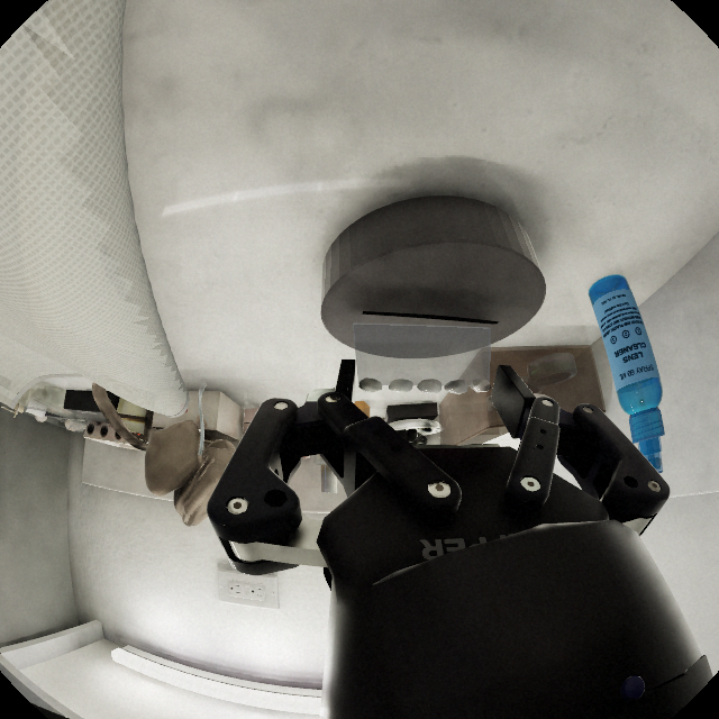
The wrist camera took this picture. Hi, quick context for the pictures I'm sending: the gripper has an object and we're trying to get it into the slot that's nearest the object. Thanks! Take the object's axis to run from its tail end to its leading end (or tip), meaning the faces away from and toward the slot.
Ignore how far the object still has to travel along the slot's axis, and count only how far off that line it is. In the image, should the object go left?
No
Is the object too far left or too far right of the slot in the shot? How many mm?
Left, 5.4 mm
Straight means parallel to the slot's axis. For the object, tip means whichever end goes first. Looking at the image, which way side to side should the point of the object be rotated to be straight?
Left
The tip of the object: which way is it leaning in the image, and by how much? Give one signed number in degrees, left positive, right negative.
-2°
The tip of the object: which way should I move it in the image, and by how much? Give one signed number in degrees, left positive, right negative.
2°
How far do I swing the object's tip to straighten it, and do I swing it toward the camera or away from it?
8°, away from the camera
